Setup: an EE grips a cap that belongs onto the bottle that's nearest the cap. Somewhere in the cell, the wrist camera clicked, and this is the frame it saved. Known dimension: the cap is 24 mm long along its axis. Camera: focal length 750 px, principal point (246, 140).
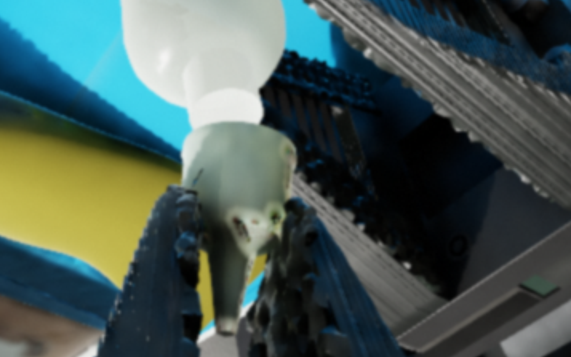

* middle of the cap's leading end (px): (239, 150)
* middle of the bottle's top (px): (226, 116)
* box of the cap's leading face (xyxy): [183, 120, 296, 176]
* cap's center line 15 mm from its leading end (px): (230, 260)
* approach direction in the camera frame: [-0.16, -0.72, 0.68]
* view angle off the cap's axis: 61°
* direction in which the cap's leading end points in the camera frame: [0.07, -0.87, 0.49]
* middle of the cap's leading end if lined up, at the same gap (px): (238, 177)
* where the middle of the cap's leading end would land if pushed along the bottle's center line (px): (226, 88)
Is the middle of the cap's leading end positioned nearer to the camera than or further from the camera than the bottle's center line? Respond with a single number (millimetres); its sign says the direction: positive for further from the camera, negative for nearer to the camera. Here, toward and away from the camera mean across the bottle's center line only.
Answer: -5.3
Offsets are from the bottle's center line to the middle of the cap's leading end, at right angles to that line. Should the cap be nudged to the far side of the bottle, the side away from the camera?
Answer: Yes
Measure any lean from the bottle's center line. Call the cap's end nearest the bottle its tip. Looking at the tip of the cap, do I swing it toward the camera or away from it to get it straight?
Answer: Away
